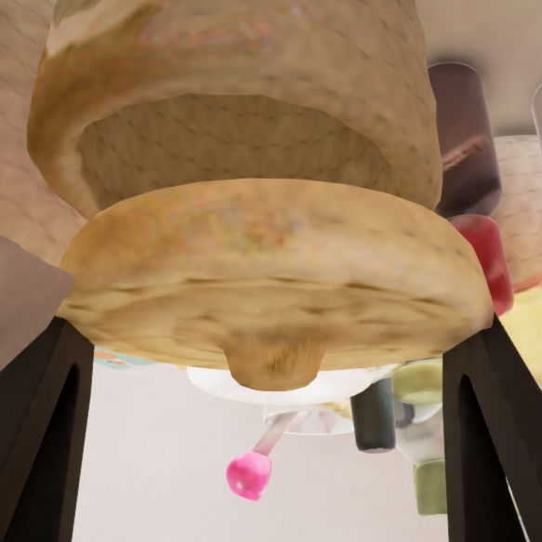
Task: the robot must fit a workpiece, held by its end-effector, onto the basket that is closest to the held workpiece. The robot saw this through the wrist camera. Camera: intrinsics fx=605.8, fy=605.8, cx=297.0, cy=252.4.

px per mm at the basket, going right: 5.0
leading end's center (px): (275, 261)
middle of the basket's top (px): (246, 200)
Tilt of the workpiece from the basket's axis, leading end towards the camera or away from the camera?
towards
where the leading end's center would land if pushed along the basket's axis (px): (276, 200)
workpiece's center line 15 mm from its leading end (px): (274, 340)
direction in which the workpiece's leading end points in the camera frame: [0.01, -0.94, 0.35]
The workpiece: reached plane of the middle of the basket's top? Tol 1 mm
no
